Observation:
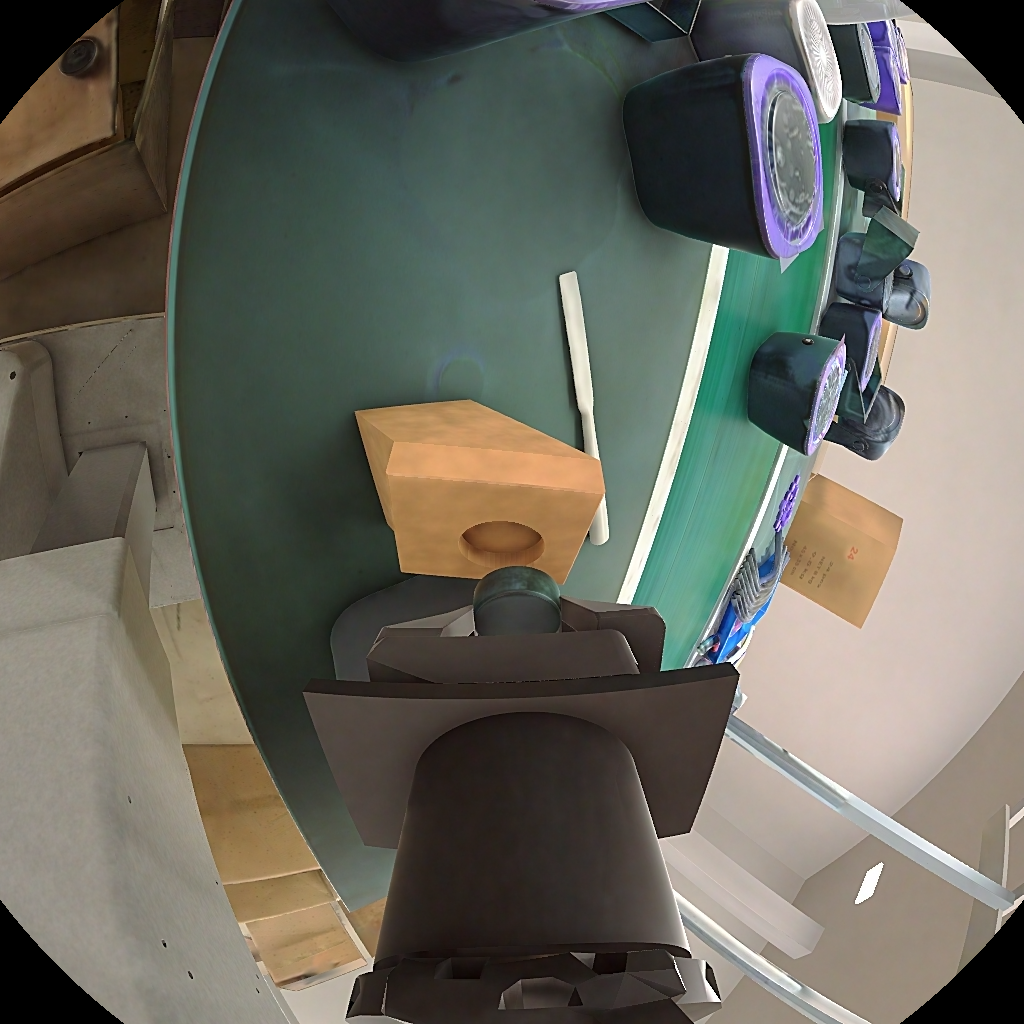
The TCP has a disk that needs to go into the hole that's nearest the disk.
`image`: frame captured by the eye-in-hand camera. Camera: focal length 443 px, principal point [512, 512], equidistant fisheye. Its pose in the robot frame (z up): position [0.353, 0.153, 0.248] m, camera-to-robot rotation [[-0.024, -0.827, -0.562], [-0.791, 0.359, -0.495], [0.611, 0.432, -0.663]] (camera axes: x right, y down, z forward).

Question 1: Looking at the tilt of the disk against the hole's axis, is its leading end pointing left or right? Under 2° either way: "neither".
neither
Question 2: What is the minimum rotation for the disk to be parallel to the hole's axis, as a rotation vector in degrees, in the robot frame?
[-2, -13, 10]
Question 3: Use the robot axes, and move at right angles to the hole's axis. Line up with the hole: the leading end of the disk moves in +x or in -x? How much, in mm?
6 mm +x
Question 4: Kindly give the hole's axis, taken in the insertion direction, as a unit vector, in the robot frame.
[0.31, -0.60, -0.74]
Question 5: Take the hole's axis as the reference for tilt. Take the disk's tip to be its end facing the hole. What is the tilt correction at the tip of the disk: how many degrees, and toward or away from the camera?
16° toward the camera
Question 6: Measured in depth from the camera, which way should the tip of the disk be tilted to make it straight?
Toward the camera
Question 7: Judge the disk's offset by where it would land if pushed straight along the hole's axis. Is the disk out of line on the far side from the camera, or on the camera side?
On the far side from the camera, 5 mm.
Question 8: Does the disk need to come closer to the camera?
Yes.
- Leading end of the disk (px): [516, 596]
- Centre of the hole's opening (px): [501, 546]
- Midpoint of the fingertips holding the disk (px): [517, 613]
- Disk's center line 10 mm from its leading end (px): [517, 613]
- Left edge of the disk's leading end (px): [473, 596]
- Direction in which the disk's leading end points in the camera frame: [-0.01, -0.58, 0.81]
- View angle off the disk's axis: 47°
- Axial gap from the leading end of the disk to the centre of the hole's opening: 23 mm
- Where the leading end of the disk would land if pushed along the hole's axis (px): [517, 553]
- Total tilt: 17°
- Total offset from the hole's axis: 9 mm
